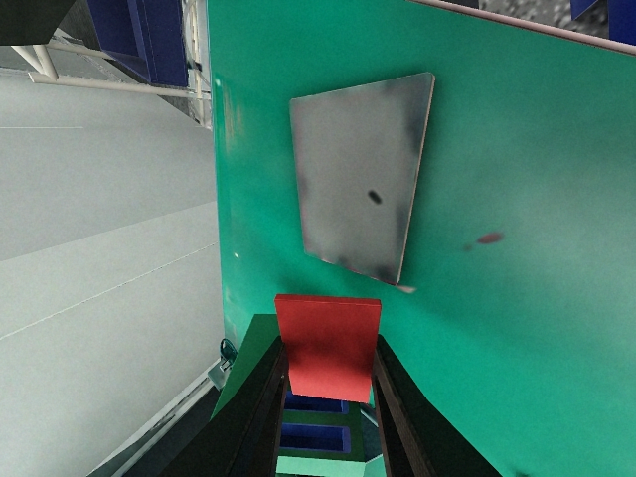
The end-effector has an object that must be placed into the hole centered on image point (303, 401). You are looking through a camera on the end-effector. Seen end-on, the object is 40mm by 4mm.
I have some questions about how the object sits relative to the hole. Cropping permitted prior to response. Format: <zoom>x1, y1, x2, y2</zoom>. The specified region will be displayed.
<zoom>200, 220, 430, 450</zoom>
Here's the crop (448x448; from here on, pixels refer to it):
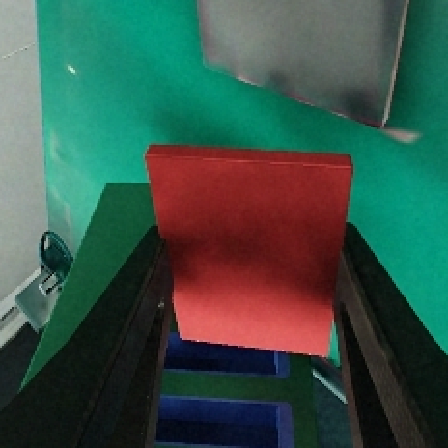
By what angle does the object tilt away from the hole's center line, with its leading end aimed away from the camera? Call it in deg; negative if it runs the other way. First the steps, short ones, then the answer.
Leading end at [253, 340]
50 mm back along its center line: [248, 217]
If it were straight, that would be at [249, 220]
The difference has a component of 3.9 px farther from the camera
At about 4.2 px/mm, that's 3.9 / 4.2 = 0.9 mm
Its back end leans asin(0.9 / 50) = 1° that way, so its leading end points closer to the camera
Final answer: -1
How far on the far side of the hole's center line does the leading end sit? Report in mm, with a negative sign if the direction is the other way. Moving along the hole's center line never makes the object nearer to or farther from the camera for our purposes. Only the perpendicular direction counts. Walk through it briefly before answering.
Leading end at [253, 340], hole at [200, 352]
Gap along the axis ≈ 11.1 mm
Pushed straight in, it lands at [253, 359]
Its miss has a component of 15.8 px closer to the camera
Scale that way ≈ 4.11 px/mm
Offset = 15.8 / 4.11 = 3.8 mm
Final answer: -3.8
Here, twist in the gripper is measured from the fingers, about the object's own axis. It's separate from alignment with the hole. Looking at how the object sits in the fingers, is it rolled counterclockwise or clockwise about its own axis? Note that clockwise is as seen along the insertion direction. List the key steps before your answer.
Across its leading end, its midline runs from [181, 331] to [328, 349]
Square in the fingers, that would run from [180, 339] to [327, 341]
So it's rolled about 5° clockwise
Final answer: clockwise
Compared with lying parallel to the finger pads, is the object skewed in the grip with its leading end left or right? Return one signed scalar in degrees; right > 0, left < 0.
1
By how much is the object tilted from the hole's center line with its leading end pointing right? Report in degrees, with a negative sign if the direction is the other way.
0
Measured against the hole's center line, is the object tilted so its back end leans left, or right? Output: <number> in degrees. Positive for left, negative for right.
0
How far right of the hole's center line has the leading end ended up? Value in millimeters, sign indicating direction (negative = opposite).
15.0
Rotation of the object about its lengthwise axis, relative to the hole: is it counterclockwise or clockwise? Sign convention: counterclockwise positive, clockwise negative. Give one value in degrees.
-4
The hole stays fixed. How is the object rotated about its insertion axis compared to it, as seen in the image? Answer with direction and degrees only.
clockwise 4 degrees
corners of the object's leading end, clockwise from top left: [183, 324], [327, 340], [328, 358], [179, 340]
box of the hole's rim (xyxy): [121, 332, 278, 374]
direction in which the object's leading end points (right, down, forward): [0.05, 0.88, 0.46]
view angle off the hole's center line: 23°
